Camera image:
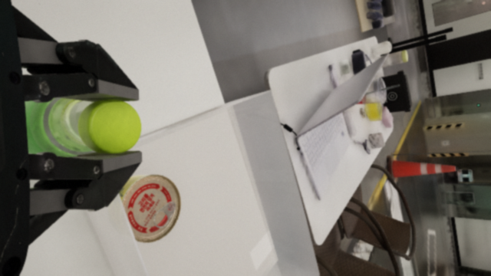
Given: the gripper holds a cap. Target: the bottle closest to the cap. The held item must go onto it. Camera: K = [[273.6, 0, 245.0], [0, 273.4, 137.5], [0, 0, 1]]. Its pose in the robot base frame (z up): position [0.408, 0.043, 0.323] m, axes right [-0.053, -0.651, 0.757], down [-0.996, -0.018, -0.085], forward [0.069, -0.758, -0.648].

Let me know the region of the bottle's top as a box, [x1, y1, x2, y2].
[75, 96, 121, 138]

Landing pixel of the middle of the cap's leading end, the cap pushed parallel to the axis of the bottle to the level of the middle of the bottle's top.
(97, 129)

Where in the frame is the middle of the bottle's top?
(99, 117)

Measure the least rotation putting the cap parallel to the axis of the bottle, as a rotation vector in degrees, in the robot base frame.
[-3, 5, 0]

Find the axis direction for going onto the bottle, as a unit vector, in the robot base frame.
[0.00, 0.00, -1.00]

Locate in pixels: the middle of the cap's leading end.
(106, 126)

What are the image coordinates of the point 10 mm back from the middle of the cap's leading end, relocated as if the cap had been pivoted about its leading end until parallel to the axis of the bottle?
(114, 124)

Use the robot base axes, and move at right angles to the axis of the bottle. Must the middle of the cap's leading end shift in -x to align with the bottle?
no

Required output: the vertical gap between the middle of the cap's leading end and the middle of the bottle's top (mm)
12.7

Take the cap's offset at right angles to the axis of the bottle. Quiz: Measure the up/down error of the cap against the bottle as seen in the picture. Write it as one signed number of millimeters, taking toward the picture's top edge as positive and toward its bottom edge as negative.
-6.4 mm

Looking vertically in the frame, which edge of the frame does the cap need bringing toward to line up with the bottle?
The top edge

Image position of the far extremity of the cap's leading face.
(130, 119)

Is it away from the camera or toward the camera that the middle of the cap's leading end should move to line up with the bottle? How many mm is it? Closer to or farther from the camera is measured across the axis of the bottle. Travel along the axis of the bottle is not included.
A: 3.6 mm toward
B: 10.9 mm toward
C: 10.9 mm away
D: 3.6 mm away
D

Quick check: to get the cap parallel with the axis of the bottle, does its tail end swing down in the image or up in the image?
up

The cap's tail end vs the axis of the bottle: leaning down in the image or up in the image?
down
